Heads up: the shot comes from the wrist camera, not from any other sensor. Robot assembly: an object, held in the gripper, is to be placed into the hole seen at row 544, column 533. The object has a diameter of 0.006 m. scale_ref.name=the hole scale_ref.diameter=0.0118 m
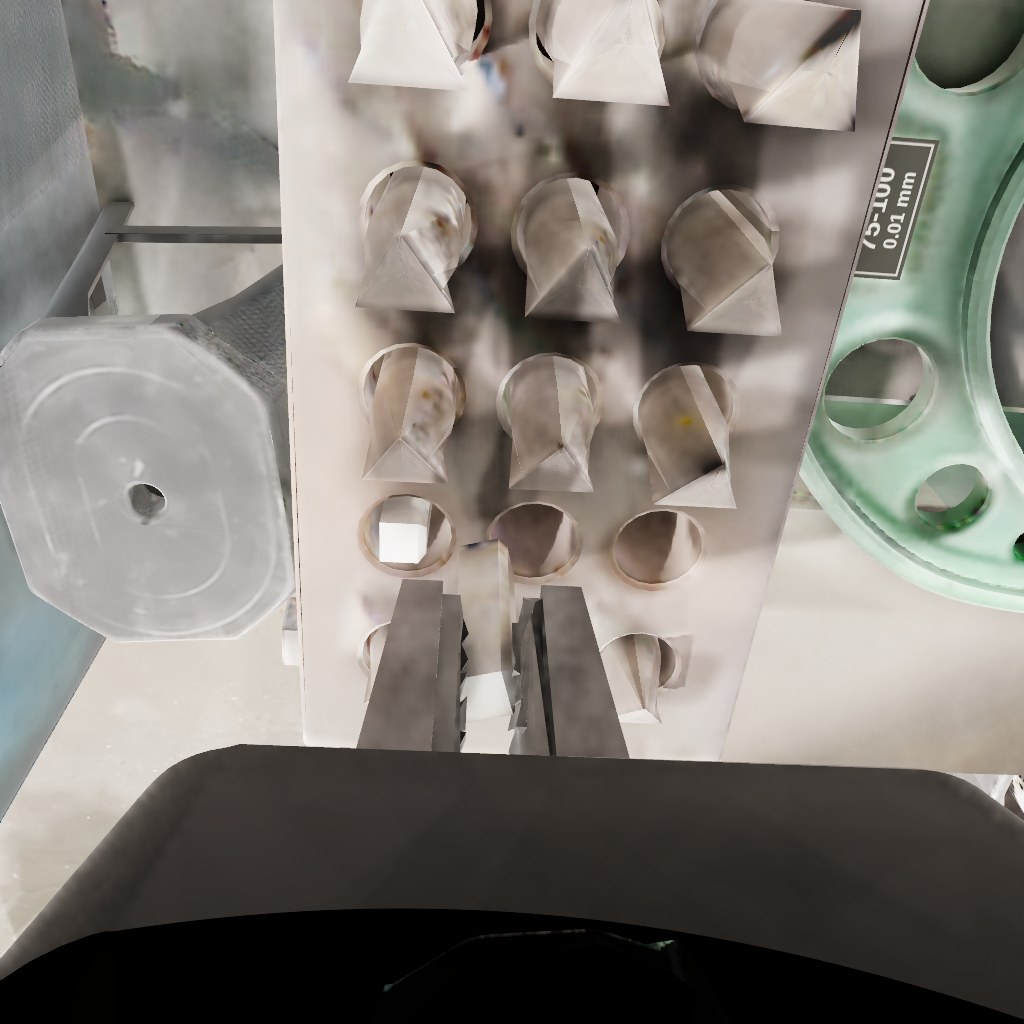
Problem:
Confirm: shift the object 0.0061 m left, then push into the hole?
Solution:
Not yet. That move goes the wrong way. Shift the object 0.0061 m right. Then guide it straight in.
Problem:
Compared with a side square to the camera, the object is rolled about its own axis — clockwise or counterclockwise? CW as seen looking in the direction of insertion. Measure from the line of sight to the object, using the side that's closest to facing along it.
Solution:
counterclockwise
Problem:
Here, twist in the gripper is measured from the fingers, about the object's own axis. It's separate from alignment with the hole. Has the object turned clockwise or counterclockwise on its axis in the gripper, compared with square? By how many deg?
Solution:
16° counterclockwise
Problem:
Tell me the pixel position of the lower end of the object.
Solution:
(487, 560)
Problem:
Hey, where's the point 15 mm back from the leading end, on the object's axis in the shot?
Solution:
(488, 629)
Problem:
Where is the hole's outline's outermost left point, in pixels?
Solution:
(488, 545)
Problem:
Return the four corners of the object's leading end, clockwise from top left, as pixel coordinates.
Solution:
(459, 545), (505, 537), (515, 575), (470, 584)
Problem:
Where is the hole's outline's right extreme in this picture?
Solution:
(578, 543)
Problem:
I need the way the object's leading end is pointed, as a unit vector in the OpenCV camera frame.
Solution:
[-0.02, -0.49, 0.87]
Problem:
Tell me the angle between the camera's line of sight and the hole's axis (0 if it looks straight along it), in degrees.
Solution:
32
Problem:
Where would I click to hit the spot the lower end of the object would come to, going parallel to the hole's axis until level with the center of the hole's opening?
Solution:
(488, 544)
